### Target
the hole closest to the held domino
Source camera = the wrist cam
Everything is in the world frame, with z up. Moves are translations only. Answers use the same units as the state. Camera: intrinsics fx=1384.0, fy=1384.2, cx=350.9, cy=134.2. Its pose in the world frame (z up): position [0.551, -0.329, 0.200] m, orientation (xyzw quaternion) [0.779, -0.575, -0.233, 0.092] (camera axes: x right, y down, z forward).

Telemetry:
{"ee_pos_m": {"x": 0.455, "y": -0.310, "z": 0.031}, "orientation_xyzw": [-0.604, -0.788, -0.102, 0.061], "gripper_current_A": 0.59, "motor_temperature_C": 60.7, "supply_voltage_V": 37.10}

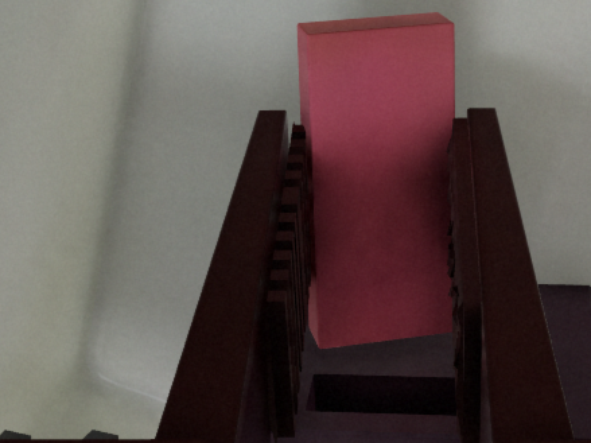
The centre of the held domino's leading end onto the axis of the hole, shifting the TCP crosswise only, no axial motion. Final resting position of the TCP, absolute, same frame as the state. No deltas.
{"x": 0.455, "y": -0.311, "z": 0.034}
